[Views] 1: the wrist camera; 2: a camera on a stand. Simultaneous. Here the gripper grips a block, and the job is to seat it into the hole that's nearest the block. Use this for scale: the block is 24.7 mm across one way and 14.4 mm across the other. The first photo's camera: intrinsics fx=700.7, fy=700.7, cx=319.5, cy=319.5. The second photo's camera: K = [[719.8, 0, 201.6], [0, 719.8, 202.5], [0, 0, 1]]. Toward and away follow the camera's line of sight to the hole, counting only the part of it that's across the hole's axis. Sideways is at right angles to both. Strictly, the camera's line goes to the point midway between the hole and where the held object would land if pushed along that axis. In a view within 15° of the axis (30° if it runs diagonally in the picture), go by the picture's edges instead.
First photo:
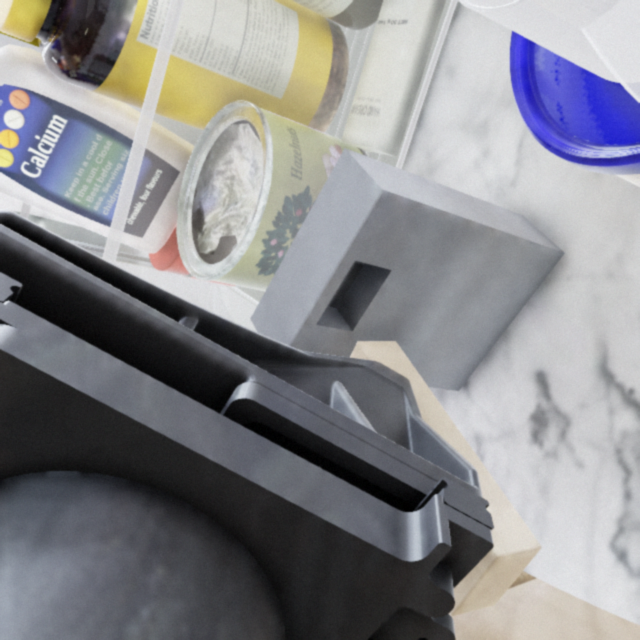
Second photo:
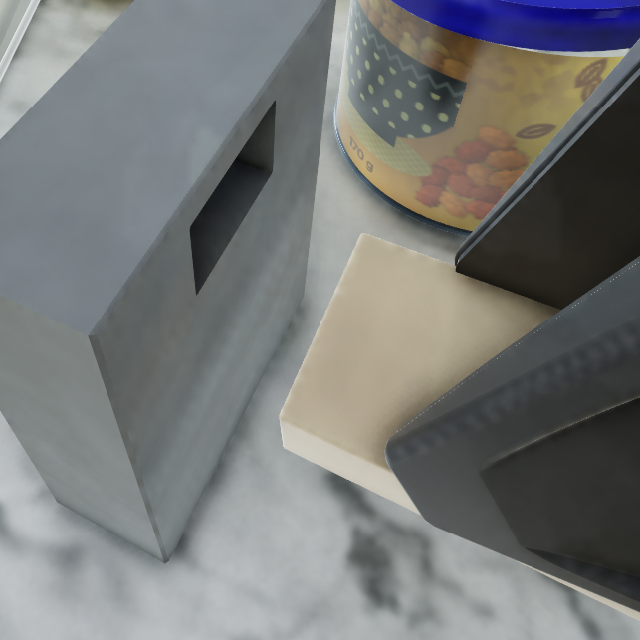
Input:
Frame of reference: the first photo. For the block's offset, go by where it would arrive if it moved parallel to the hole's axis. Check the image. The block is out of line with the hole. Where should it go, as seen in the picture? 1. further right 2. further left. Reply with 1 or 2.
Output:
1
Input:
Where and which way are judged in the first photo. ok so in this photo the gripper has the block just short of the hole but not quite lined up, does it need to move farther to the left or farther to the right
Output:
farther to the right
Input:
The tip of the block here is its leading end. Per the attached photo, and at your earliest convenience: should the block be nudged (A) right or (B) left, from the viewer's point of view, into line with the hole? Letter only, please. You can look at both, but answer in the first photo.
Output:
A
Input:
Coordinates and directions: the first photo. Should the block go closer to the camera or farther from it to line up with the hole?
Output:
Closer
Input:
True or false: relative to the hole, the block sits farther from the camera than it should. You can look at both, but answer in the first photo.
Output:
True
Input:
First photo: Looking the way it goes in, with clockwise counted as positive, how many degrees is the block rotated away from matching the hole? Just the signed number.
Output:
-9.9
